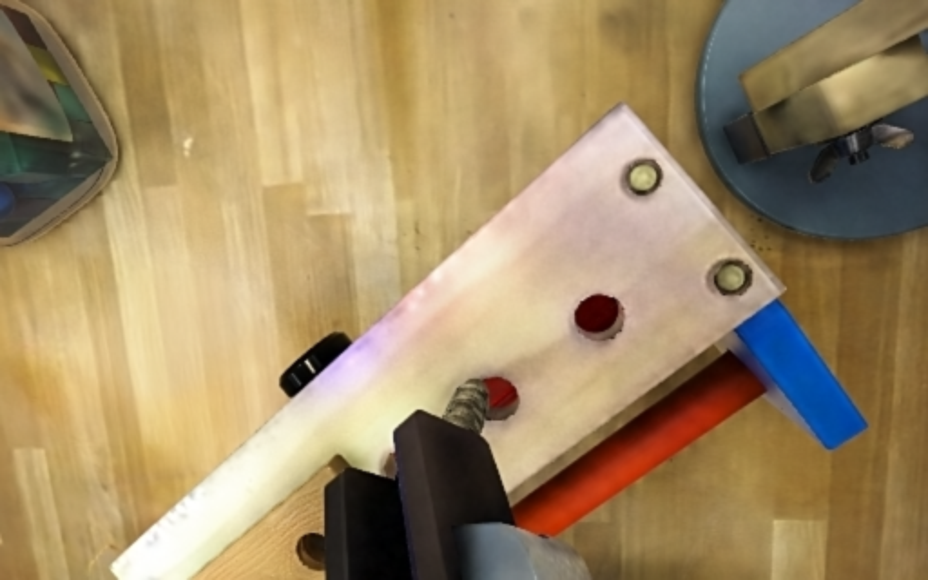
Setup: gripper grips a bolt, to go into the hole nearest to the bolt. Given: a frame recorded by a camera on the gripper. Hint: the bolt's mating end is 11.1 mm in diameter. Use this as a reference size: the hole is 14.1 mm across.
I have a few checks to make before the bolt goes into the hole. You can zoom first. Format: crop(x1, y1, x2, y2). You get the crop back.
crop(390, 290, 580, 480)
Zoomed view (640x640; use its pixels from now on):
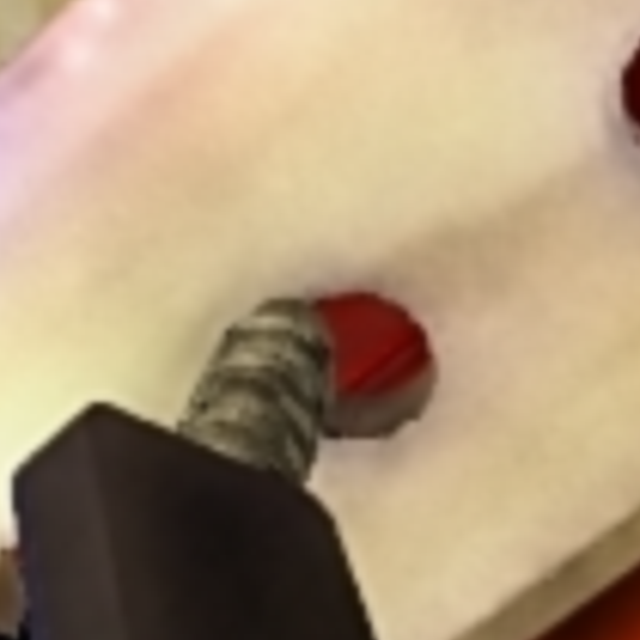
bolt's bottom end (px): (288, 335)
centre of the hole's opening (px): (356, 368)
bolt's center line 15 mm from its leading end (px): (257, 413)
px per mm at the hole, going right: 10.8
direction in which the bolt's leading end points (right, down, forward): [0.20, -0.23, 0.95]
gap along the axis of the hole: 0.9 mm
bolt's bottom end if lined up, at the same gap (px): (355, 372)
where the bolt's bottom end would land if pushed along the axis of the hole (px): (289, 332)
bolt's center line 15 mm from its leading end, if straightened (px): (265, 399)

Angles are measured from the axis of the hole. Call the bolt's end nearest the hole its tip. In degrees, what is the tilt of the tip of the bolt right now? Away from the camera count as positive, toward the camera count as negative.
-5°

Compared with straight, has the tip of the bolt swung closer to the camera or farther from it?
closer
